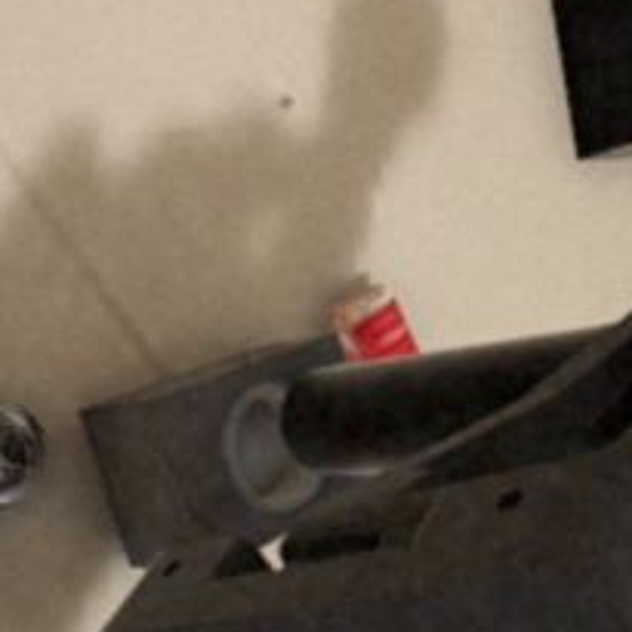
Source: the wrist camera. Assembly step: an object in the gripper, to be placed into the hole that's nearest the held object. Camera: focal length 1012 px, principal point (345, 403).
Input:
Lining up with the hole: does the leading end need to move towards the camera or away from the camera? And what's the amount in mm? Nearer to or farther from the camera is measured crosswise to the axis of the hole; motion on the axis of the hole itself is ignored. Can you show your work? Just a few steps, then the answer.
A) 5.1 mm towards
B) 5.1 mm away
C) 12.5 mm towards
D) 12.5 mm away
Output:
Leading end at (324, 420), hole at (278, 446)
Gap along the axis ≈ 3.8 mm
Pushed straight in, it lands at (315, 421)
Its miss has a component of 38.6 px away from the camera
Scale that way ≈ 3.09 px/mm
Offset = 38.6 / 3.09 = 12.5 mm
Answer: C
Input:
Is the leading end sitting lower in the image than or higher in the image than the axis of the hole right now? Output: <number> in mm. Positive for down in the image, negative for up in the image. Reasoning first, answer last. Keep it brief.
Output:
Leading end at (324, 420), hole at (278, 446)
Gap along the axis ≈ 3.8 mm
Pushed straight in, it lands at (315, 421)
Its miss has a component of 22.5 px up in the image
Scale that way ≈ 3.83 px/mm
Offset = 22.5 / 3.83 = 5.9 mm
Answer: -5.9
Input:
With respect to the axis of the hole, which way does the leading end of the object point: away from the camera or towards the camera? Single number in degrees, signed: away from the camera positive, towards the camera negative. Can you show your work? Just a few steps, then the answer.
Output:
If it were straight, the object would be seen about 38° from end-on
It's seen about 34° from end-on
Its rear end leans 38 - 34 = 4° towards the camera, so its leading end points away from the camera
Answer: 4
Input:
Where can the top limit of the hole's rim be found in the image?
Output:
(274, 389)
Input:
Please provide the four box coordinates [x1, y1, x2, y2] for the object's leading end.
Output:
[279, 368, 366, 473]
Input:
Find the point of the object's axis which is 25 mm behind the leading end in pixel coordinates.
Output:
(381, 416)
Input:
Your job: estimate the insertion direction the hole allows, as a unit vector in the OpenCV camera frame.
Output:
[-0.63, 0.06, 0.77]
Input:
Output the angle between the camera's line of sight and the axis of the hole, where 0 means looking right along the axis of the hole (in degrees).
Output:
35
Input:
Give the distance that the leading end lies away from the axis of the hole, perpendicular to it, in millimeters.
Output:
13.8
